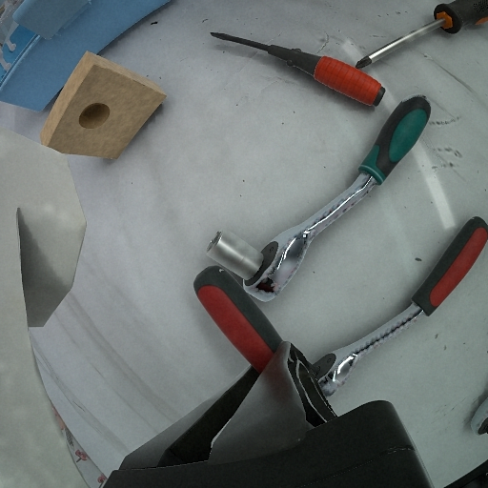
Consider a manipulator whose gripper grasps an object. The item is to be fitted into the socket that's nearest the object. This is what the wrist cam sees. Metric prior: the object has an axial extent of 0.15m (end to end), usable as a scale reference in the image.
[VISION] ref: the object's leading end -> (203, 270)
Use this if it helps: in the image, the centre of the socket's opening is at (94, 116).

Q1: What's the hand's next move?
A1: Move the object 0.7 cm left. Then slide it straight in.
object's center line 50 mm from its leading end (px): (270, 359)
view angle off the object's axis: 84.8°
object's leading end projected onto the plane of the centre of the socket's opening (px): (104, 110)
